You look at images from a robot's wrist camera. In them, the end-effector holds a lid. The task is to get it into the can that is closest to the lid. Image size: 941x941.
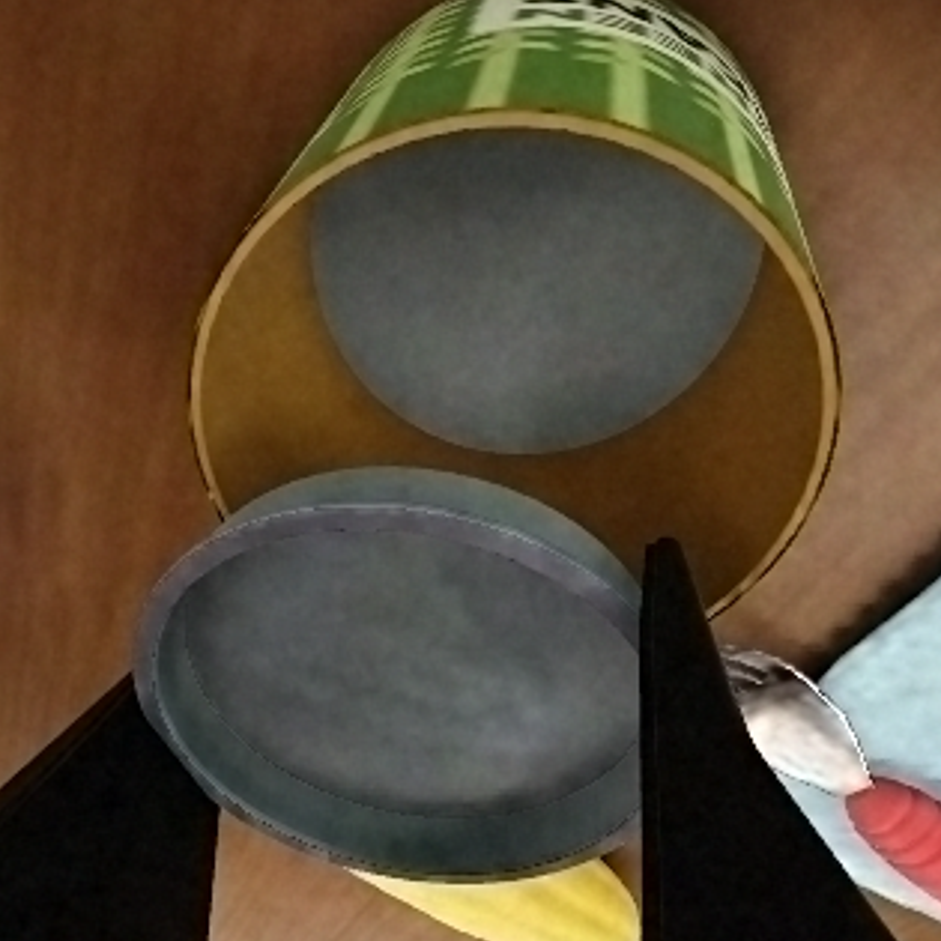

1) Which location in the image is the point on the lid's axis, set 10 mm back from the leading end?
[397, 729]
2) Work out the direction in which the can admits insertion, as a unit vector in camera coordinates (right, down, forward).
[0.21, -0.71, 0.67]
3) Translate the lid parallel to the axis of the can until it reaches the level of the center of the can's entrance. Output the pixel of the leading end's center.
[414, 652]
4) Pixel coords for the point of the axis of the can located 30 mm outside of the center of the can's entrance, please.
[449, 677]
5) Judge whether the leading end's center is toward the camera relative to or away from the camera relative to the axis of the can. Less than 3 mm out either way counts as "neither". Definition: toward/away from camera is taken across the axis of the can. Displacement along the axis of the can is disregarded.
Away
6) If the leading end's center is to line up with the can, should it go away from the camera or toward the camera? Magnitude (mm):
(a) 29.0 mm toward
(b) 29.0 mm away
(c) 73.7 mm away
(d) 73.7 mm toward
a
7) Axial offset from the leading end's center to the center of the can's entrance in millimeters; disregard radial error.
2.8 mm
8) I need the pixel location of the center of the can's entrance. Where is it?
[486, 462]
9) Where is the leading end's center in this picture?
[411, 668]
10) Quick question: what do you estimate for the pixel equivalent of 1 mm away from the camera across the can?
8.5
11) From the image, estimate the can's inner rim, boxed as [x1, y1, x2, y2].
[200, 130, 823, 670]
